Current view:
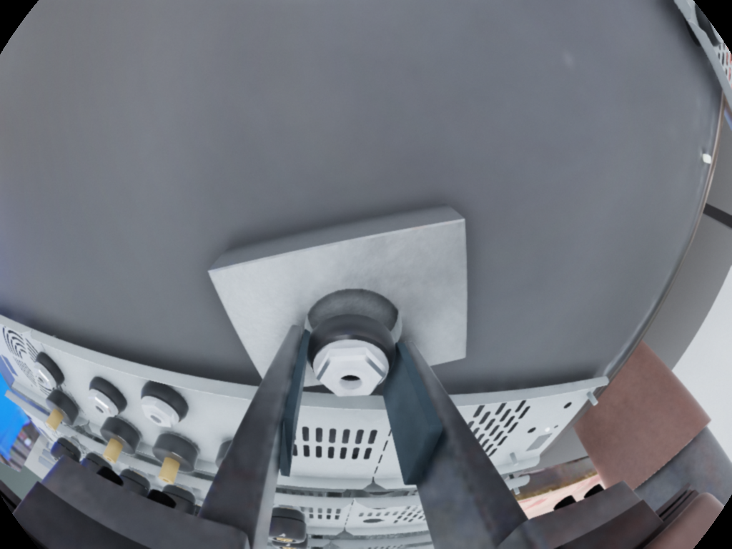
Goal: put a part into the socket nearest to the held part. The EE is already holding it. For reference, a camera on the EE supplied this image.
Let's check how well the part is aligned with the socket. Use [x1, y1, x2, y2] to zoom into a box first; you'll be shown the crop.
[290, 210, 490, 410]
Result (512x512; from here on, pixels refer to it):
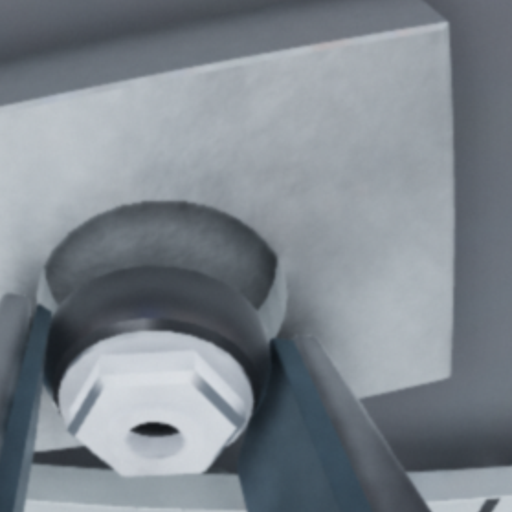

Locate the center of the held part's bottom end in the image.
x=157, y=354

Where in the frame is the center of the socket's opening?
x=162, y=307

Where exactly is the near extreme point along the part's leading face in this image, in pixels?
x=153, y=265

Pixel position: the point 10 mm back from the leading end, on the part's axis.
x=155, y=410

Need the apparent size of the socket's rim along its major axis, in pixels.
250 px

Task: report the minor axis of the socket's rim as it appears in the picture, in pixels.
195 px

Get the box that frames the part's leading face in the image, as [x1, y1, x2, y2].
[45, 266, 268, 426]

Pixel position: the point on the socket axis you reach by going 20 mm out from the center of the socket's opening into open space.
x=166, y=417

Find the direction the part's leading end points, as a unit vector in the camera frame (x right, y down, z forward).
[-0.02, -0.49, 0.87]

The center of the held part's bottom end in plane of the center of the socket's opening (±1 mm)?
No

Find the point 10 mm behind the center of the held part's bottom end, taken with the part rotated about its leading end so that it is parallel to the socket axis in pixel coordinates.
x=158, y=408

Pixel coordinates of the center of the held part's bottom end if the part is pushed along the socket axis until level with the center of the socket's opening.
x=156, y=335

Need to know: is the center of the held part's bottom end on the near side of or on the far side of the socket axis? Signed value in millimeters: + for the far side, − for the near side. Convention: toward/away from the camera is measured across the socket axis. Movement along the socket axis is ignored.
4.7

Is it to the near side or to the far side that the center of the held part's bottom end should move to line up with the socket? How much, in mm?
Near side, 4.7 mm

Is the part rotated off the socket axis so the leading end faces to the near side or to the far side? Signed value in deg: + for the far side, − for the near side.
-1

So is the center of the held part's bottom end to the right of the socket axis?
No

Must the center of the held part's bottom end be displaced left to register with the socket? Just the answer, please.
No

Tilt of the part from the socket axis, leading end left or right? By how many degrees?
Right, 2 degrees

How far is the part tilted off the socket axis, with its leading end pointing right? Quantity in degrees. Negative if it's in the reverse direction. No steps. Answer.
2
